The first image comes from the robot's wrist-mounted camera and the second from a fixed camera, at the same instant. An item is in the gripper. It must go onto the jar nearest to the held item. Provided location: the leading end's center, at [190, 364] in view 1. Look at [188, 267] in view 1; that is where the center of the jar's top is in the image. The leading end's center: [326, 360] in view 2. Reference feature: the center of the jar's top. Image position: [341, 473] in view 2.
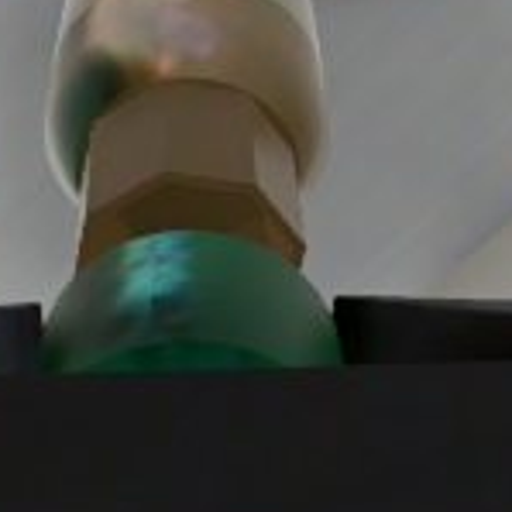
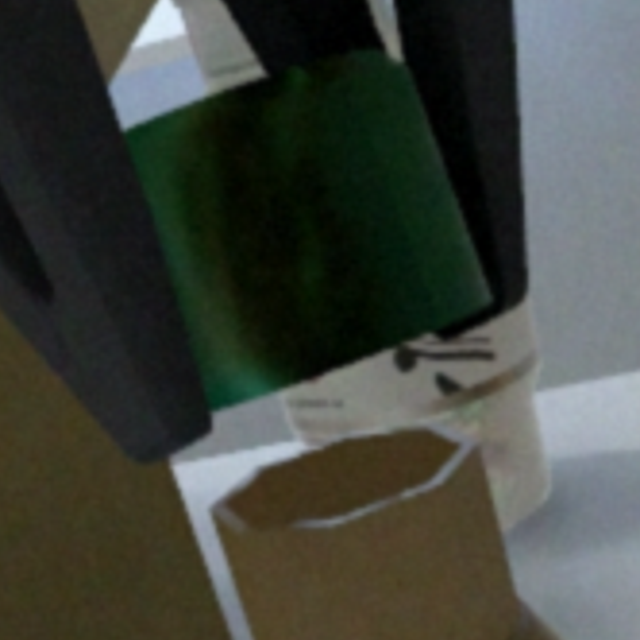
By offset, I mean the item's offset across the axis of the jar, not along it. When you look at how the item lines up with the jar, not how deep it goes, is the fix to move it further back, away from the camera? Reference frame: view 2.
Yes
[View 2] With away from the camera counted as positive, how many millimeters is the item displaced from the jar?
-3.2 mm
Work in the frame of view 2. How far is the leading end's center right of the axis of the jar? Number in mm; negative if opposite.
1.7
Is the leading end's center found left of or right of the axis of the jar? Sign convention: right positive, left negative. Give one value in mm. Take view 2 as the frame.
1.7
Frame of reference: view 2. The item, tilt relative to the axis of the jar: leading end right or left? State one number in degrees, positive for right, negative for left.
4
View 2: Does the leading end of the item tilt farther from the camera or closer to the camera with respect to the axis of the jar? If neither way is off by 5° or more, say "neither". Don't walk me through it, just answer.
closer
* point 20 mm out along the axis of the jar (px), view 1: [191, 396]
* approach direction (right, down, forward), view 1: [-0.04, -0.45, 0.89]
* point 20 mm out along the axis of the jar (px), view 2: [280, 268]
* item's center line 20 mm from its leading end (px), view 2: [244, 140]
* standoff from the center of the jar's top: 11.5 mm
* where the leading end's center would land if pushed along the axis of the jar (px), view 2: [361, 478]
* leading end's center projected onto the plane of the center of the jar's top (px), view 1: [189, 293]
